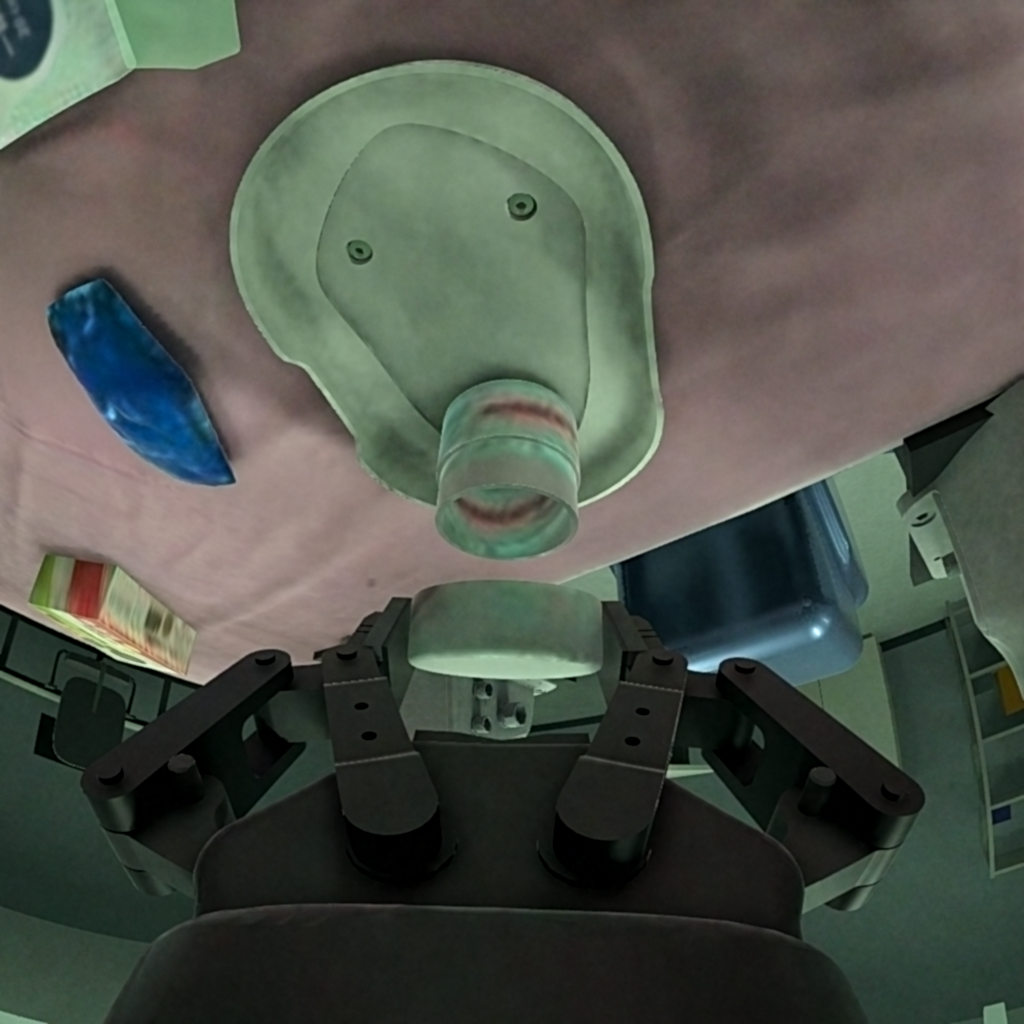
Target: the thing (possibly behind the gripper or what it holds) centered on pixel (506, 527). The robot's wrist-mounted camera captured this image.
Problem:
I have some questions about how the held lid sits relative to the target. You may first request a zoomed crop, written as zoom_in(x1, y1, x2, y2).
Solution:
zoom_in(310, 380, 650, 720)
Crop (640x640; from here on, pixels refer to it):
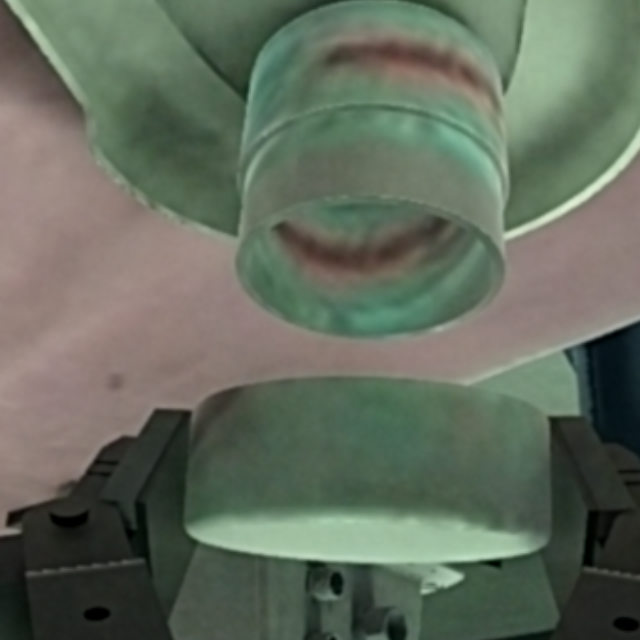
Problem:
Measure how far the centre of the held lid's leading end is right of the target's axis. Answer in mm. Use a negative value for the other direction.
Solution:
0.7
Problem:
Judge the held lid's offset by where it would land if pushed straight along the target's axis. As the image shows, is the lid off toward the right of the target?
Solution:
Yes
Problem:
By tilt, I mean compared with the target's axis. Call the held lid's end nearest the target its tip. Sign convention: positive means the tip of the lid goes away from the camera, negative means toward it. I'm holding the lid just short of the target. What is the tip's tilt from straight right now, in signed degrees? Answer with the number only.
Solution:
-8.9
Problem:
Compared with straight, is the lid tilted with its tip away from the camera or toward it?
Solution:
It's tilted with its tip toward the camera.
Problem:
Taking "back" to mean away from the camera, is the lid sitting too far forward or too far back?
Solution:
too far back
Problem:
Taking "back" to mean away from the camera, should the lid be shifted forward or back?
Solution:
forward
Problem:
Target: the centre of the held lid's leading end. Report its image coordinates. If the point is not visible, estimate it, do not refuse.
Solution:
(370, 425)
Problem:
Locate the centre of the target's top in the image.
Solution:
(370, 277)
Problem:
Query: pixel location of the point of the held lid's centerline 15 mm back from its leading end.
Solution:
(367, 519)
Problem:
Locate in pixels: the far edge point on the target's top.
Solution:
(368, 340)
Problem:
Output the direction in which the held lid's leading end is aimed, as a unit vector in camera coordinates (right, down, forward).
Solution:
[0.03, -0.91, 0.41]
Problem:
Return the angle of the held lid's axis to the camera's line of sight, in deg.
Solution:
76.5°
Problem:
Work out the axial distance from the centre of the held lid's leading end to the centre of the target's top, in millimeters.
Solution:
25.9 mm
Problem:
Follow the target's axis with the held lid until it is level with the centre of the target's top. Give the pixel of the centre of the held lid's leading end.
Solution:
(374, 283)
